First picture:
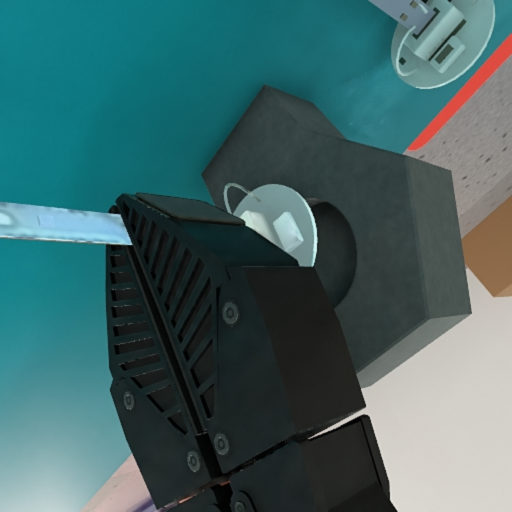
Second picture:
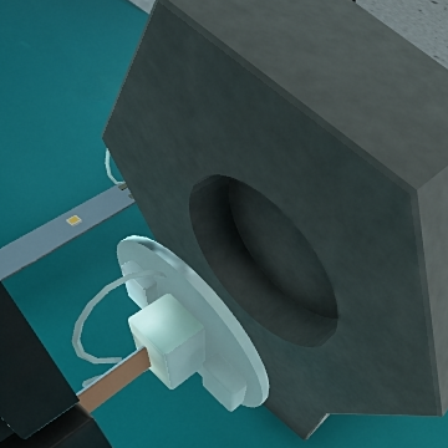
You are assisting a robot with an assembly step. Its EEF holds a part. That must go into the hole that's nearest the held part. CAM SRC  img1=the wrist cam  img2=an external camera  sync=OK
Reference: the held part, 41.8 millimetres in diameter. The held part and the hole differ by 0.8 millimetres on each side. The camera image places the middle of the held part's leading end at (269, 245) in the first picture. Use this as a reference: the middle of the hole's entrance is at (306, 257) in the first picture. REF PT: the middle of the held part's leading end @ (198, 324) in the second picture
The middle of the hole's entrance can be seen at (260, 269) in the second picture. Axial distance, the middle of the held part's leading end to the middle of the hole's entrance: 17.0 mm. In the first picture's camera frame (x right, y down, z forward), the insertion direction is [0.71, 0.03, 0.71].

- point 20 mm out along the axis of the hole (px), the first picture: (268, 256)
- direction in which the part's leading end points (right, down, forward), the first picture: [0.70, 0.08, 0.71]
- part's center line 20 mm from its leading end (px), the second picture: (108, 388)
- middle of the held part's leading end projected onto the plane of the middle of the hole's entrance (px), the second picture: (258, 280)
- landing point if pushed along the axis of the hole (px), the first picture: (301, 247)
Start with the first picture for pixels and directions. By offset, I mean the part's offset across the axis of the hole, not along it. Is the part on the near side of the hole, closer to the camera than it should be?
No
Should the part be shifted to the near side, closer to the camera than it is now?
Yes
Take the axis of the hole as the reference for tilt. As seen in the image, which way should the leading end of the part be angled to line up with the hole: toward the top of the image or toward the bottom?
top
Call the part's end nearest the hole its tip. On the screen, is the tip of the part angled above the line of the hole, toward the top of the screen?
No
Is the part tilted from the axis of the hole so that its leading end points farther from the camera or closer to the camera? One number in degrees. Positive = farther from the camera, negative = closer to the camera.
0
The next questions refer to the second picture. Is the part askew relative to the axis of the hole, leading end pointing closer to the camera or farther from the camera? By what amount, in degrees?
closer, 3 degrees
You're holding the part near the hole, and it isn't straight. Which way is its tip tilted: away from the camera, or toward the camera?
toward
